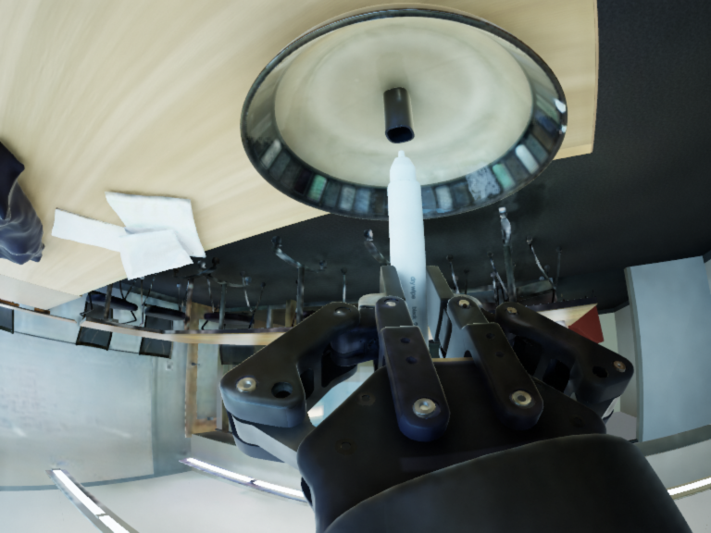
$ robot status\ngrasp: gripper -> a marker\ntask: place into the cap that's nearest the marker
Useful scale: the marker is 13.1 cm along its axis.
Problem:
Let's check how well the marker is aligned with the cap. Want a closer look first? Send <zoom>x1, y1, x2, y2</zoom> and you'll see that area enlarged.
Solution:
<zoom>310, 70, 450, 210</zoom>
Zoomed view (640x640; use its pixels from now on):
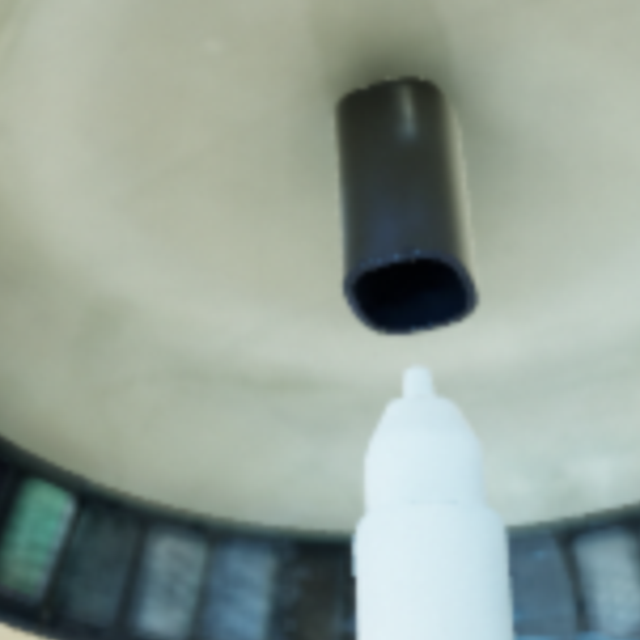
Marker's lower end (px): [417, 370]
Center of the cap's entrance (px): [411, 294]
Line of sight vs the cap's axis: 51°
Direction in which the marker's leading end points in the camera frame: [0.00, -0.96, 0.28]
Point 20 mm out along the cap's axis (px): [421, 411]
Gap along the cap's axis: 18.2 mm
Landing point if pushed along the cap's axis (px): [407, 263]

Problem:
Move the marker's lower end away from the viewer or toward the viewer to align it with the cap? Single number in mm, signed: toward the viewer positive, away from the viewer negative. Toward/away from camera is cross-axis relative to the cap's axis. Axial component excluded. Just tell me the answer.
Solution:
-7.0

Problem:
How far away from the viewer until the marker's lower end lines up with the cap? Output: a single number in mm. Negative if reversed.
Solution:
+7.0

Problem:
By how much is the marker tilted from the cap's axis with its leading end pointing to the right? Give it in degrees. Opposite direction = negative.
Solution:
0

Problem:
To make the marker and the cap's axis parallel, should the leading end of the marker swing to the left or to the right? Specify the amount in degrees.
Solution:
0°
